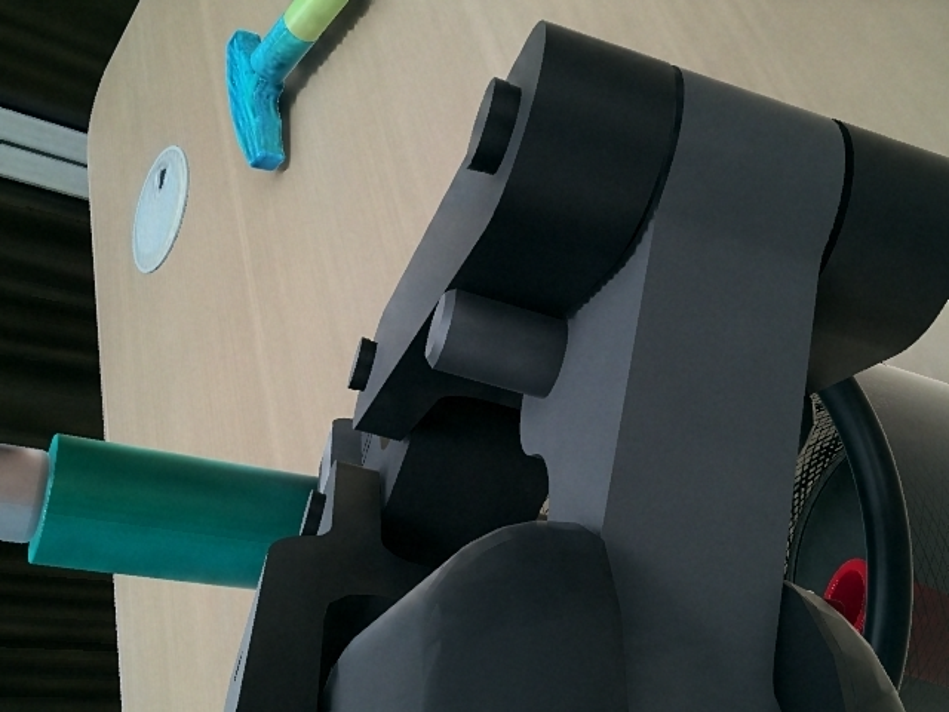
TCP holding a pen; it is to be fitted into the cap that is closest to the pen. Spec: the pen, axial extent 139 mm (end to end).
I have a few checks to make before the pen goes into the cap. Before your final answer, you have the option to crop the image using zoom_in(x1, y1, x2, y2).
zoom_in(760, 520, 940, 700)
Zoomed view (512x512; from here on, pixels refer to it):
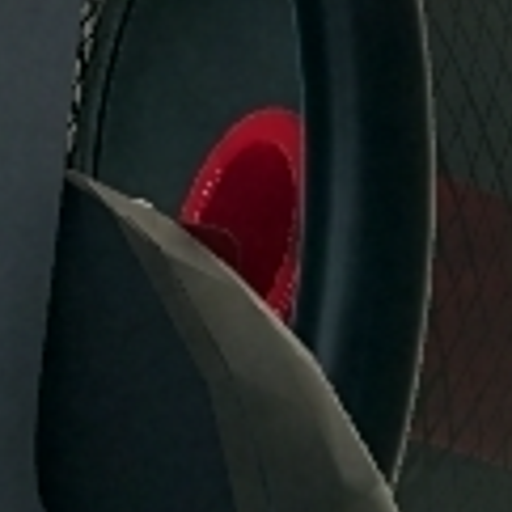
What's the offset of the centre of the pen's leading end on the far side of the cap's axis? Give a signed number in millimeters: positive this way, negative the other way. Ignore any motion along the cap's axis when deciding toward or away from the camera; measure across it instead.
-7
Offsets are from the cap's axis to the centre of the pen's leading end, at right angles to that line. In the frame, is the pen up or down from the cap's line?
It's down from the line in the frame.
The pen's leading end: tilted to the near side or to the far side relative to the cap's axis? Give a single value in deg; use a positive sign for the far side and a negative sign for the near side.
18
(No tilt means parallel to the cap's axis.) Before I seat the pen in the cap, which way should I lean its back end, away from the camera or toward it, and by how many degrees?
Away from the camera, by 18 degrees.
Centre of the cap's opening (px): (236, 237)
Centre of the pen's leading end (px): (231, 259)
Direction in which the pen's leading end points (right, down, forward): [0.89, 0.20, 0.40]
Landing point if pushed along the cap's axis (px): (284, 278)
